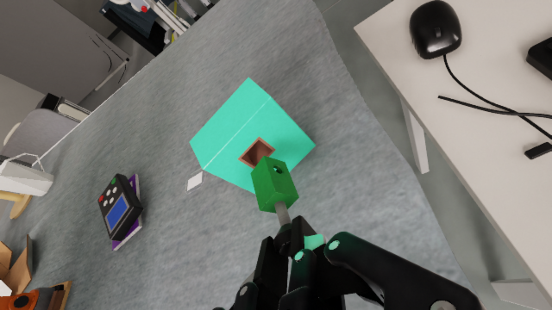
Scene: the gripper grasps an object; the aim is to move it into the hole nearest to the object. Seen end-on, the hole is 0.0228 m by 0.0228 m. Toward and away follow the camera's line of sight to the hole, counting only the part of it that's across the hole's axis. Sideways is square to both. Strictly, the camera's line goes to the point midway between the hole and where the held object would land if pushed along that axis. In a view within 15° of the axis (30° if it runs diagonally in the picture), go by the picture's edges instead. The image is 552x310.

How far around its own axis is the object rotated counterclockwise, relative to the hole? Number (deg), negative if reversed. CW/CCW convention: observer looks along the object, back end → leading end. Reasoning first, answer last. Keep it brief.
Across its leading end, its midline runs from (256, 164) to (278, 170)
Matched to the hole, that would run from (259, 161) to (275, 173)
So it's rolled about 20° counterclockwise
Answer: 20
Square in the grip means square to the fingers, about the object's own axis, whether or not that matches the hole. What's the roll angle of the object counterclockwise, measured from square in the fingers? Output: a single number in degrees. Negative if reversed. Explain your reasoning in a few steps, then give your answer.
Across its leading end, its midline runs from (256, 164) to (278, 170)
Square in the fingers, that would run from (259, 161) to (275, 173)
So it's rolled about 20° counterclockwise
Answer: 20
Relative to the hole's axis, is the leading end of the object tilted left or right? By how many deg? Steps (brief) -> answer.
Leading end at (267, 167)
50 mm back along its center line: (284, 218)
If it were straight, that would be at (301, 210)
The difference has a component of 18.1 px left
At about 1.42 px/mm, that's 18.1 / 1.42 = 12.7 mm
Its back end leans asin(12.7 / 50) = 15° that way, so its leading end points right
Answer: Right, 15°
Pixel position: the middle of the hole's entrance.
(257, 154)
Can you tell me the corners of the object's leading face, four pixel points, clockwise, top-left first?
(263, 155), (285, 161), (271, 178), (250, 173)
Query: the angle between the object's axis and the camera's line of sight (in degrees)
48°
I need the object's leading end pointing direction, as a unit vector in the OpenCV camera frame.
[-0.25, -0.67, 0.70]
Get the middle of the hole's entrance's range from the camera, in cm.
22.0 cm
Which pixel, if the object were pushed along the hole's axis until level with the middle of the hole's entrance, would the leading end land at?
(256, 153)
